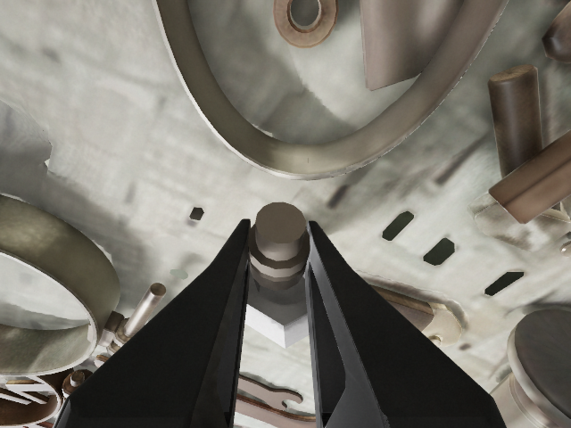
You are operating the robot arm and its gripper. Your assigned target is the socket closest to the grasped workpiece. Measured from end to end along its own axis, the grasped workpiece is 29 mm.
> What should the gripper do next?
Swing the grasped workpiece's back end 5° left and 6° away from the camera, pivoting on its leading end. Move the grasped workpiece 2.8 mm right and 2.9 mm towards the camera. Then guide it straight in.

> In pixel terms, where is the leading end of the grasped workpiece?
(277, 263)

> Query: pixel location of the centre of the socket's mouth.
(285, 275)

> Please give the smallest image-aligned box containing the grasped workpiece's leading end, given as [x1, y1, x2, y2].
[249, 239, 304, 290]

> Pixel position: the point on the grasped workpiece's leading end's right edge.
(305, 263)

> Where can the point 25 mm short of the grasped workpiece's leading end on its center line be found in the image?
(280, 228)

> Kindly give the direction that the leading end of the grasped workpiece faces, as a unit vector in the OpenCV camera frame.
[-0.07, 0.59, 0.81]

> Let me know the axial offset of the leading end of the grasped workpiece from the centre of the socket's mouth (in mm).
4.0 mm

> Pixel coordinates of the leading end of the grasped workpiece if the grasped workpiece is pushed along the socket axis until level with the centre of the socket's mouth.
(277, 269)

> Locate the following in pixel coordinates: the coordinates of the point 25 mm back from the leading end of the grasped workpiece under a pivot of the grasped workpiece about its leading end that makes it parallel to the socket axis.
(273, 222)
